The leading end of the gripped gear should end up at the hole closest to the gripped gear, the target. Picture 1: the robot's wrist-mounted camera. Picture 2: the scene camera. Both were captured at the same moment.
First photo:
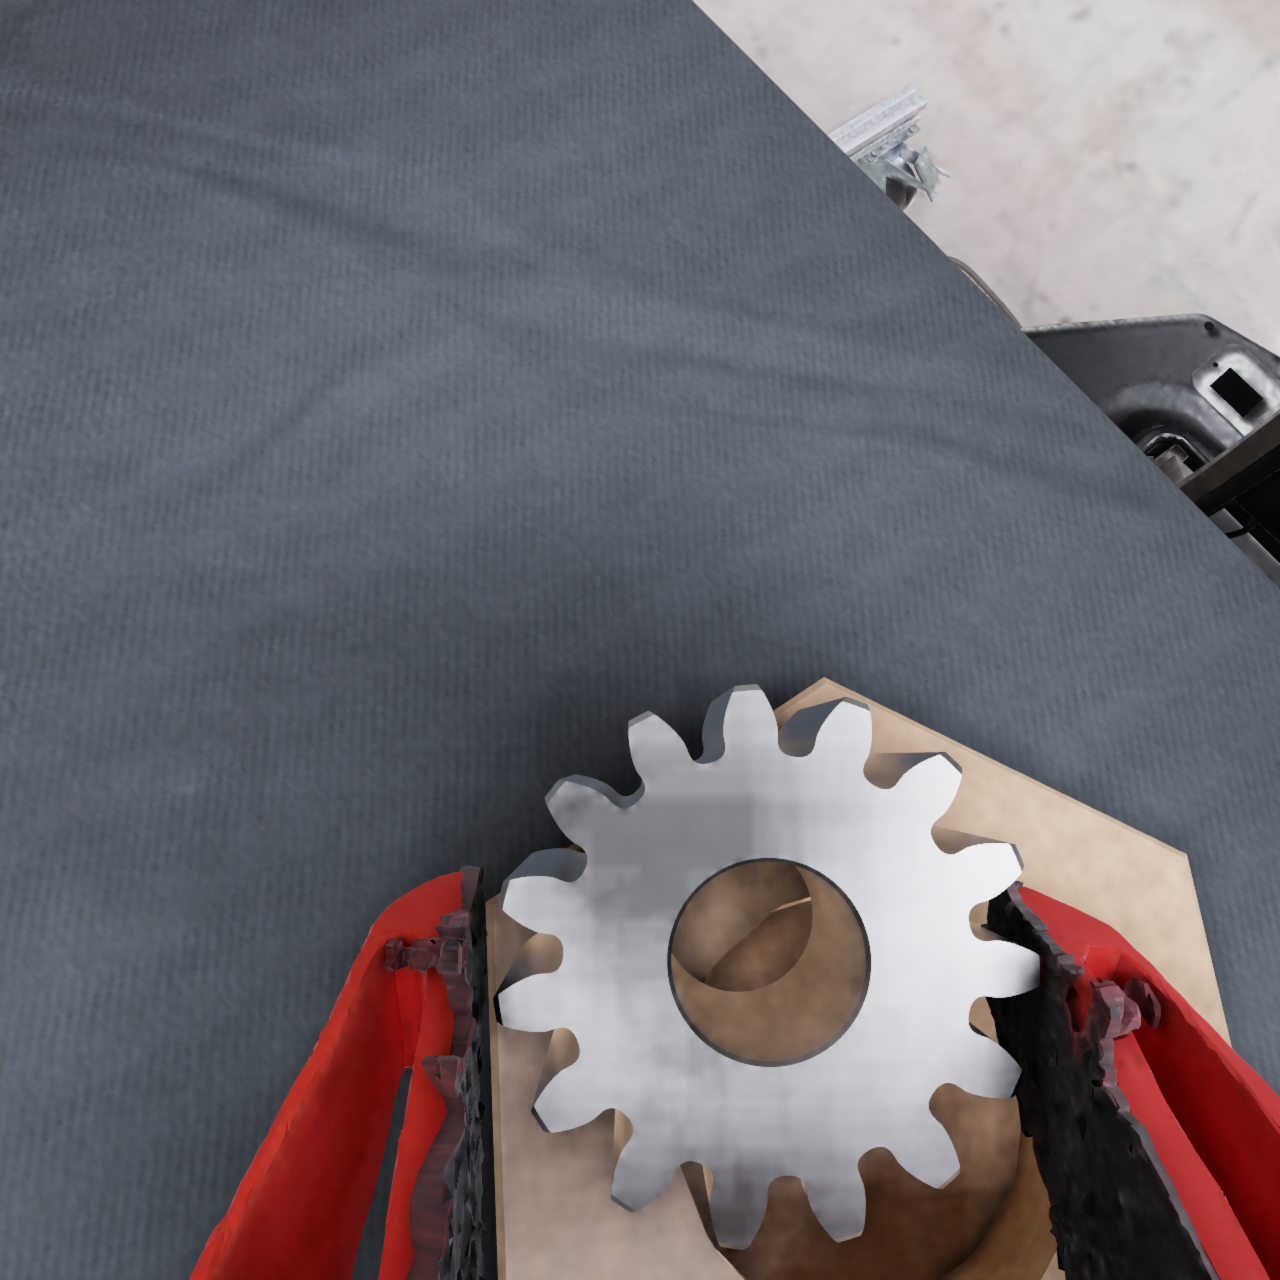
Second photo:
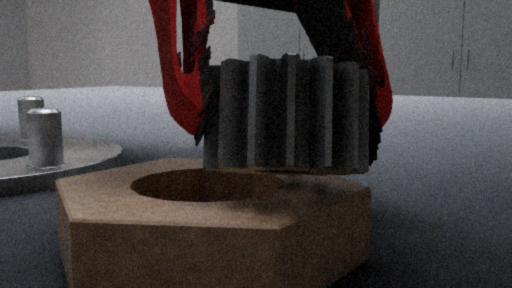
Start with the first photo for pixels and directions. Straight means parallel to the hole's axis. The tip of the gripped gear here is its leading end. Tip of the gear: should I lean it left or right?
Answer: Left.
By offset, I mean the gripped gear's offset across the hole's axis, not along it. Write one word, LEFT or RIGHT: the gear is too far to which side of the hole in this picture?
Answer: LEFT
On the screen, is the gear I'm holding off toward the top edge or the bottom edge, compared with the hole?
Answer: top
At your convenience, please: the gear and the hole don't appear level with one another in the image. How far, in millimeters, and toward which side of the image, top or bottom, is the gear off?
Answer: Toward the top, 17.9 mm
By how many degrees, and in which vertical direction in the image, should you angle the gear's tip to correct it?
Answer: 13° down
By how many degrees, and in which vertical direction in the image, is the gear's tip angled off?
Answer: 13° up
